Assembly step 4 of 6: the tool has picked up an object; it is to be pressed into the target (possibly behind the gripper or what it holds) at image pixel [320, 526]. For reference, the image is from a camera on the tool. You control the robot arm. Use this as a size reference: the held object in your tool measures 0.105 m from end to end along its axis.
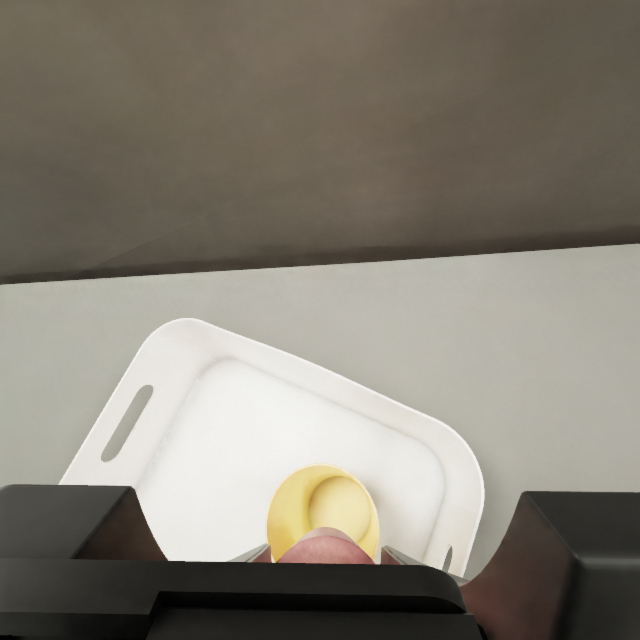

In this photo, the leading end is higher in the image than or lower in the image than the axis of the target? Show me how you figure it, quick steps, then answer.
Leading end at (325, 570), target at (320, 526)
Gap along the axis ≈ 18.5 mm
Pushed straight in, it lands at (331, 562)
Its miss has a component of 35.2 px down in the image
Scale that way ≈ 1.82 px/mm
Offset = 35.2 / 1.82 = 19.3 mm
Final answer: Lower

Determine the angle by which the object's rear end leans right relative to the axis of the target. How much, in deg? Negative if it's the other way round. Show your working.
Leading end at (325, 570)
10 mm back along its center line: (325, 573)
If it were straight, that would be at (322, 576)
The difference has a component of 3.5 px right
At about 1.77 px/mm, that's 3.5 / 1.77 = 2.0 mm
Its rear end leans asin(2.0 / 10) = 12° that way, so its leading end points left
Final answer: 12

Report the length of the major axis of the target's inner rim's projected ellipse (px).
129

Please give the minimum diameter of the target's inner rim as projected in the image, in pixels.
109

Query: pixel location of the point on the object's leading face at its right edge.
(364, 572)

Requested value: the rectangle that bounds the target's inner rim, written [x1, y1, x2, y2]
[266, 465, 376, 594]

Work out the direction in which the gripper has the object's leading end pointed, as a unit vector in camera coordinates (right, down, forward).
[0.02, 0.48, 0.88]
